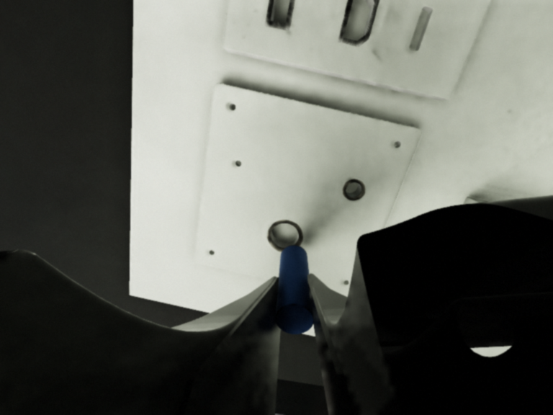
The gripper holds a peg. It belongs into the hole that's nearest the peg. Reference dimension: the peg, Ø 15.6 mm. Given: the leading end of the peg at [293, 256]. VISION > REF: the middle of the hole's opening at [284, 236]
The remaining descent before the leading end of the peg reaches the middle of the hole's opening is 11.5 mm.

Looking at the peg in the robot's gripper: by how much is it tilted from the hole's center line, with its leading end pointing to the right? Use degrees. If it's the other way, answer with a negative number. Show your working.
Leading end at [293, 256]
30 mm back along its center line: [294, 289]
If it were straight, that would be at [293, 289]
The difference has a component of 0.7 px to the right
At about 2.12 px/mm, that's 0.7 / 2.12 = 0.3 mm
Its rear end leans asin(0.3 / 30) = 1° that way, so its leading end points to the left
So: -1
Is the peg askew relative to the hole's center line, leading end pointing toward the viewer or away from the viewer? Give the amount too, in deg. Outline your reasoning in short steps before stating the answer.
If it were straight, the peg would be seen about 30° from end-on
It's seen about 31° from end-on
Its rear end leans 31 - 30 = 1° away from the viewer, so its leading end points toward the viewer
So: 1° toward
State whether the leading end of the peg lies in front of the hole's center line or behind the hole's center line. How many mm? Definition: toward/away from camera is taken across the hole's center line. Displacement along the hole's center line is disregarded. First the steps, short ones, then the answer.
Leading end at [293, 256], hole at [284, 236]
Gap along the axis ≈ 11.5 mm
Pushed straight in, it lands at [293, 247]
Its miss has a component of 10.6 px away from the viewer
Scale that way ≈ 1.44 px/mm
Offset = 10.6 / 1.44 = 7.4 mm
So: 7.4 mm behind
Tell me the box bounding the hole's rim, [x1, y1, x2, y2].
[270, 223, 298, 248]
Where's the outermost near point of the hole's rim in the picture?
[285, 223]
